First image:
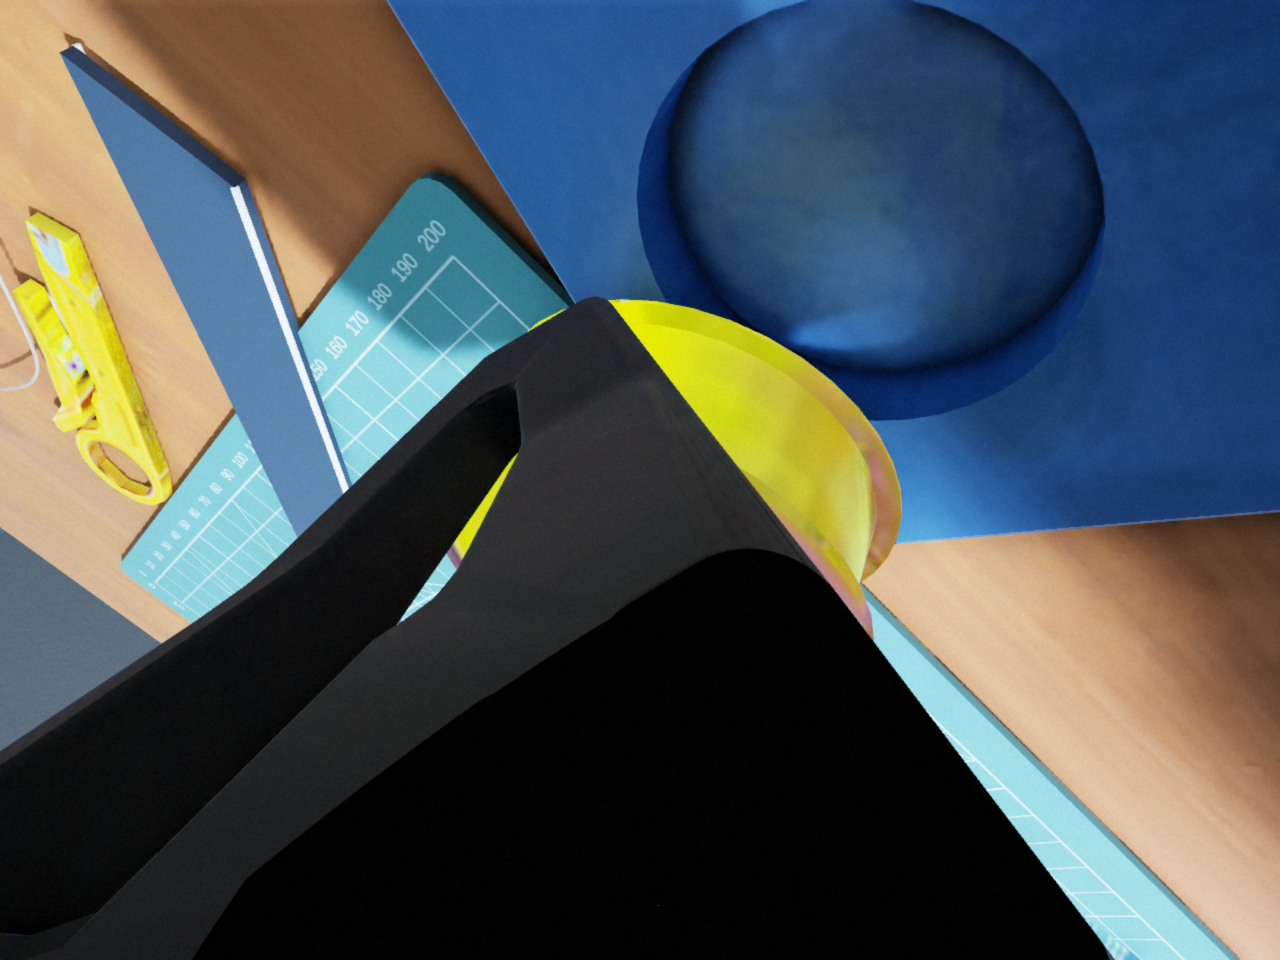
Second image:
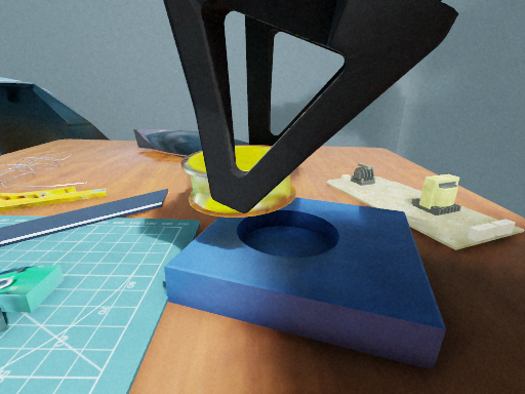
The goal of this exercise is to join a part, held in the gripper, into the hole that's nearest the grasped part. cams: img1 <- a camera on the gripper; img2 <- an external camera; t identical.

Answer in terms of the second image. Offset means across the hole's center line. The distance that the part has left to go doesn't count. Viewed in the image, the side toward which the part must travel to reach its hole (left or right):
Right
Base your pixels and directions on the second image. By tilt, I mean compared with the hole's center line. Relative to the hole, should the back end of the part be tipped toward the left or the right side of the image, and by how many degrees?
Toward the right side, 4 degrees
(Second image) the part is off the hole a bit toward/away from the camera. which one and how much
toward, 6.4 mm
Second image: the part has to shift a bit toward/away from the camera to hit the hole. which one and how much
away, 6.4 mm
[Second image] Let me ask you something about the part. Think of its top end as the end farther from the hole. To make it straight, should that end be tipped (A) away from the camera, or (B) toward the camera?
A
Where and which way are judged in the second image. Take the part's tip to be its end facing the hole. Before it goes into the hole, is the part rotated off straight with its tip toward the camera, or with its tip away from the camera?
It's rotated with its tip away from the camera.
